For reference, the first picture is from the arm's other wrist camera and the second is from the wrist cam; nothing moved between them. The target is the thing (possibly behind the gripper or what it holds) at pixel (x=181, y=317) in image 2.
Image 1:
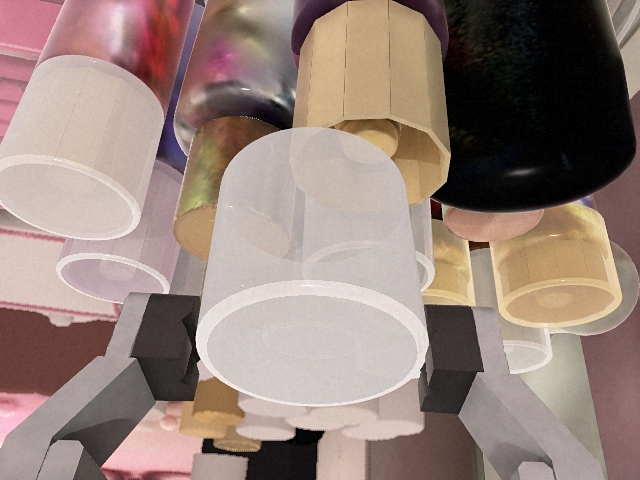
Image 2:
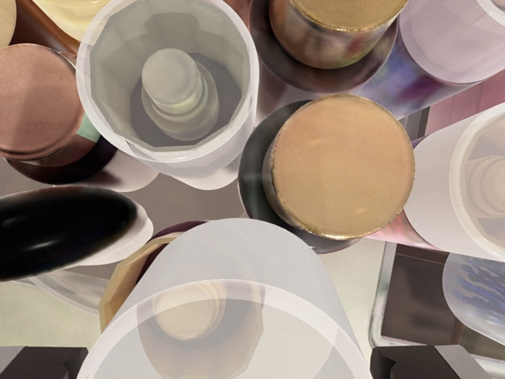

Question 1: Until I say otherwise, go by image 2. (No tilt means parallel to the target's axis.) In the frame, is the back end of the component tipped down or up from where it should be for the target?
down
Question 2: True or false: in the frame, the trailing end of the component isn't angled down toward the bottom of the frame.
False
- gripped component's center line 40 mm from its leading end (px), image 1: (309, 332)
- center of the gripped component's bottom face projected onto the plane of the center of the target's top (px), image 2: (237, 309)
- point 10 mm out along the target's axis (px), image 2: (177, 326)
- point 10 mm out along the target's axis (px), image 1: (369, 201)
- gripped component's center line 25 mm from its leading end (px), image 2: (233, 367)
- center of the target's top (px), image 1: (369, 170)
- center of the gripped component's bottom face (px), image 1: (313, 202)
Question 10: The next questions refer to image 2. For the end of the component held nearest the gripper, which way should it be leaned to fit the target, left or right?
right
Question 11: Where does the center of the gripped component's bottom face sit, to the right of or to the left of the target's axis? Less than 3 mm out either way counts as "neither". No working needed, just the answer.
right
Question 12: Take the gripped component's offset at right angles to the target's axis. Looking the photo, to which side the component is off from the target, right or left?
Right
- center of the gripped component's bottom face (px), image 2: (237, 316)
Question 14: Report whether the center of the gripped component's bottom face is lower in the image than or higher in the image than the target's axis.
higher
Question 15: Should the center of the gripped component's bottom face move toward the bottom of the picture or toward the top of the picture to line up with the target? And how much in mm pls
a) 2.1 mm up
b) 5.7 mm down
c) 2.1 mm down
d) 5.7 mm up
c
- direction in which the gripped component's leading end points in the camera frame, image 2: [0.00, -0.14, 0.99]
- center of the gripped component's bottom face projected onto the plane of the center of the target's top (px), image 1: (315, 173)
